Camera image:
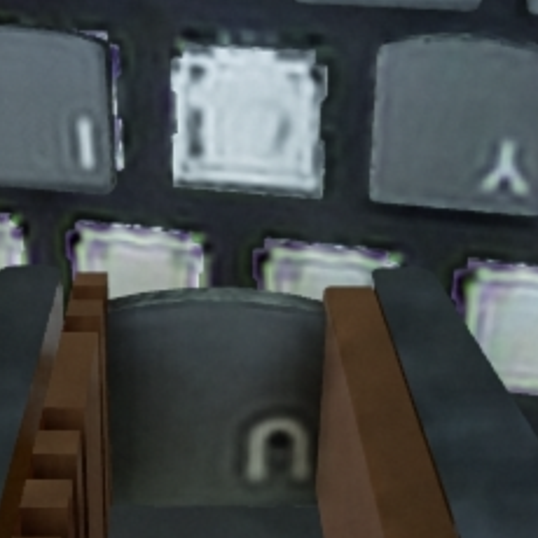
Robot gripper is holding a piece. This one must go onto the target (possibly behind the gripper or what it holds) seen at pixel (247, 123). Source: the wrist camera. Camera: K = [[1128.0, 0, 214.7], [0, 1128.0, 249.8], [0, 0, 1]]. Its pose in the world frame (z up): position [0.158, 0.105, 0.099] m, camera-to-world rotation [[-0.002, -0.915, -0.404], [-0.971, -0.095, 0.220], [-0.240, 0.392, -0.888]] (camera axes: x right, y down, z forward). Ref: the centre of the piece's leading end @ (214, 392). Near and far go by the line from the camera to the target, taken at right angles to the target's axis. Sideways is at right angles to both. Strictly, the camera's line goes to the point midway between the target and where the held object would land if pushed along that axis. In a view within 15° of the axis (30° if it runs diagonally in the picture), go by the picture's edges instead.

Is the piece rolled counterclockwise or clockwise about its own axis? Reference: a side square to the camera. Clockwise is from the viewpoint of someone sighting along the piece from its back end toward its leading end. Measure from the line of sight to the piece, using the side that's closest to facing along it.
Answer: Clockwise
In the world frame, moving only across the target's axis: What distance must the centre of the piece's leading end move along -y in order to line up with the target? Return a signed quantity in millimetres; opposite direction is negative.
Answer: -5
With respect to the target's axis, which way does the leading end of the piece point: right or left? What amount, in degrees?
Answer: Left, 13°
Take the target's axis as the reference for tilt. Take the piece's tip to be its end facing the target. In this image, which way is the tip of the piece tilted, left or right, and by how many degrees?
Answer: Left, 13 degrees
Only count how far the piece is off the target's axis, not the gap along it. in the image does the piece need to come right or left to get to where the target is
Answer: left
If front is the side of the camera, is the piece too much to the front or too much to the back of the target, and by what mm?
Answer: Too much to the back, 5 mm.
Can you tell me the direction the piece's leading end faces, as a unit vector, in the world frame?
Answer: [0.01, 0.26, -0.97]
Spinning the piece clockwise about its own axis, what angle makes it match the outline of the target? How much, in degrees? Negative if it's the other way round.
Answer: -1
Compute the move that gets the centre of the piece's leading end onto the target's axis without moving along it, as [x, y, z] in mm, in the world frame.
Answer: [7.8, 5.2, 0.0]
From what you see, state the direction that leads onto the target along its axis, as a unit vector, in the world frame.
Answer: [0.00, 0.00, -1.00]
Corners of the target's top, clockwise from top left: (171, 45), (326, 54), (321, 200), (173, 187)
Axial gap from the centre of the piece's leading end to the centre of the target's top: 33 mm
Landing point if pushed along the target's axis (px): (301, 209)
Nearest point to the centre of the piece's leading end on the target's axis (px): (134, 276)
